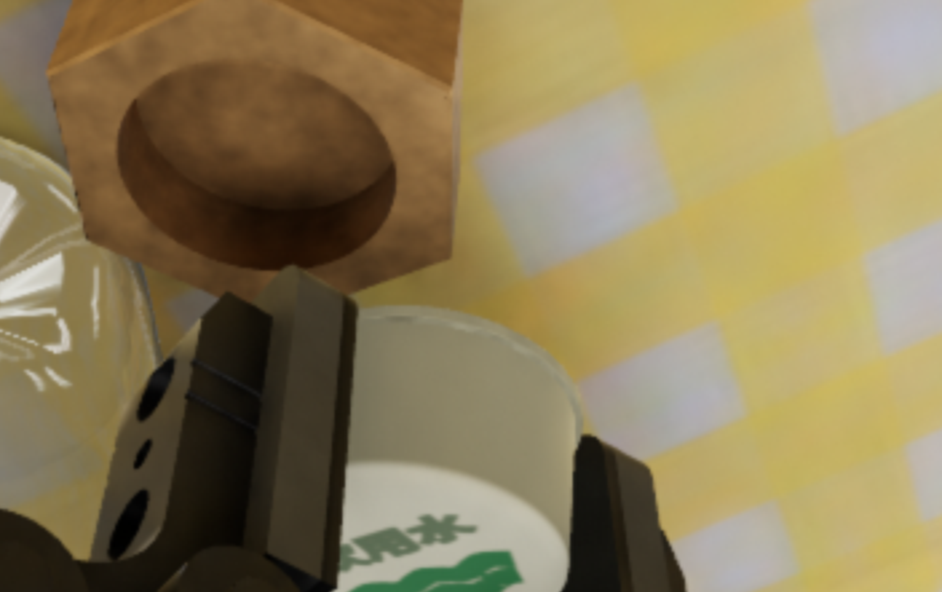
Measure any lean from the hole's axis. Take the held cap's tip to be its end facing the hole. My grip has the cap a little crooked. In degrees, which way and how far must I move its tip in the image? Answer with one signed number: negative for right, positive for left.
2°
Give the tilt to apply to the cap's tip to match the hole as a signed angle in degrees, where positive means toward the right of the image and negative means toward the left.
-2°
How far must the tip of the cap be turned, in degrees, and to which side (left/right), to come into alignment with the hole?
2 degrees, left
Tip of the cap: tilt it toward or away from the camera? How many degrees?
Away, 4°
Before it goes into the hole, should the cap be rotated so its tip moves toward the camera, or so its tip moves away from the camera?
It should be rotated so its tip moves away from the camera.
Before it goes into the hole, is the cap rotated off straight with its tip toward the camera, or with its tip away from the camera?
It's rotated with its tip toward the camera.
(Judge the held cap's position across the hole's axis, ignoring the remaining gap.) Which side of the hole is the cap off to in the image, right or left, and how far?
Right, 22.4 mm
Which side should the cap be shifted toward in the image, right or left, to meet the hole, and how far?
Left, 22.4 mm
